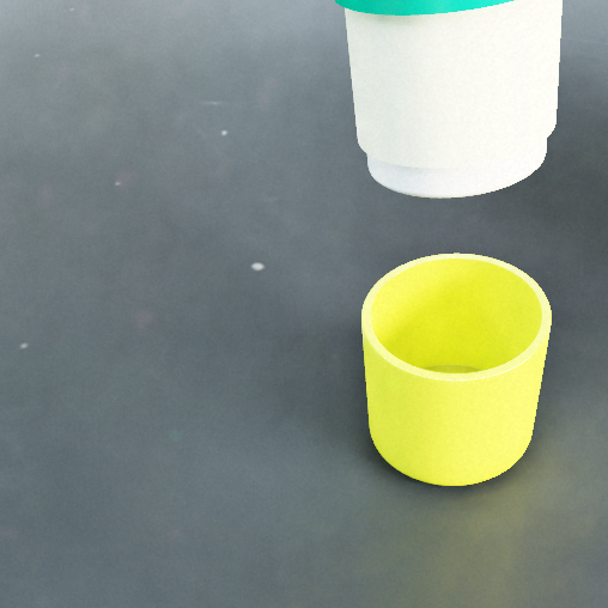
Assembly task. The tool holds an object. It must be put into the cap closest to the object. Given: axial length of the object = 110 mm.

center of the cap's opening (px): (455, 312)
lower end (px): (455, 161)
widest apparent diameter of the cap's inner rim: 171 px
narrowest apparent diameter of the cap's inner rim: 115 px
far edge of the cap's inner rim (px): (457, 258)
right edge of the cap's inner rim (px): (542, 314)
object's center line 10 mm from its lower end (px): (453, 89)
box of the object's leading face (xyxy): [369, 126, 545, 200]
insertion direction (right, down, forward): [0.10, 0.63, 0.77]
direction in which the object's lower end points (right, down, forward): [0.14, 0.75, 0.64]
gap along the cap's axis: 0.0263 m
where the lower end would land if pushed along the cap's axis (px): (449, 301)
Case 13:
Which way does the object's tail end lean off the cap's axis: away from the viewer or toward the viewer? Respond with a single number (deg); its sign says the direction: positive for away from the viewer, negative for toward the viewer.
9.6
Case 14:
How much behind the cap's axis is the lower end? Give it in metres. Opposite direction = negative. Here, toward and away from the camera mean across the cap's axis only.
0.0027
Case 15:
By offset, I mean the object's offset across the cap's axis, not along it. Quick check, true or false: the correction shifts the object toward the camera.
True
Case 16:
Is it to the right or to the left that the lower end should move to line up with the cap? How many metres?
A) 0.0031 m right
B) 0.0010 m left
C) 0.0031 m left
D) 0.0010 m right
D
